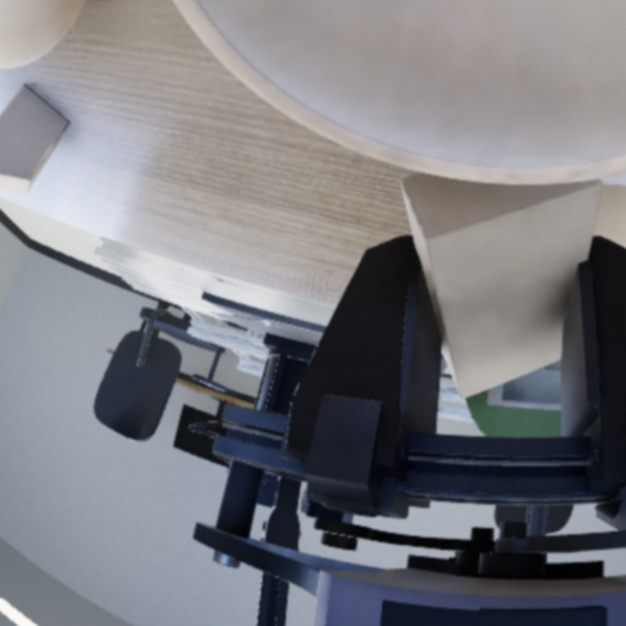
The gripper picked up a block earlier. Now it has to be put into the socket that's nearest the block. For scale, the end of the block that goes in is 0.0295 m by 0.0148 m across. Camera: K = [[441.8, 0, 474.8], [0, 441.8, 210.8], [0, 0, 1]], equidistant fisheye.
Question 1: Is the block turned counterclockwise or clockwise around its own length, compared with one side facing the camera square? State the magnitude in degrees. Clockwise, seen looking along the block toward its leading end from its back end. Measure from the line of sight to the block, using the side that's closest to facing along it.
23° counterclockwise
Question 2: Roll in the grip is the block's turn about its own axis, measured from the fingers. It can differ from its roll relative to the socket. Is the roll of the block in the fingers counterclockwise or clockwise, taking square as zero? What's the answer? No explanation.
counterclockwise
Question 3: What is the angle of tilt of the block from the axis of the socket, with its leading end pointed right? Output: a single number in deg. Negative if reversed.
-1
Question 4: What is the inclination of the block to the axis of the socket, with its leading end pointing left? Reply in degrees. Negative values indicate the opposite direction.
+1
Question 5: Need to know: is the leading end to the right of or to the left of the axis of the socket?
left
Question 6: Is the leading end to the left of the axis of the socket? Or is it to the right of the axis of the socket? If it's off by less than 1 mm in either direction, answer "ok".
left
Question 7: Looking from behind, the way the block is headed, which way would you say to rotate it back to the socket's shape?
Clockwise.
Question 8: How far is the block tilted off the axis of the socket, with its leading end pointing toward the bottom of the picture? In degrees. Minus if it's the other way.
+12
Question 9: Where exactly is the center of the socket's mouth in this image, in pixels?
(547, 380)
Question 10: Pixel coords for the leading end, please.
(503, 355)
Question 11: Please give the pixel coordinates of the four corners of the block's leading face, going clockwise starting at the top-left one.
(441, 352), (541, 314), (566, 357), (461, 400)
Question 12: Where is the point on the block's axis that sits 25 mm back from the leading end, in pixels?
(502, 304)
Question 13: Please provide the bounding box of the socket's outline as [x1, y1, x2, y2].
[498, 353, 593, 405]
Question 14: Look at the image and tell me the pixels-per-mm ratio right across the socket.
3.0
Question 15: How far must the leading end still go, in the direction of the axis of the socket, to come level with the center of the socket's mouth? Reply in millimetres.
Can't tell exactly when looking along the axis: probably 24 to 40 mm. A look from the side would settle it.
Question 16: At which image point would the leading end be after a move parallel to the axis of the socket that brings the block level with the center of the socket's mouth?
(506, 382)
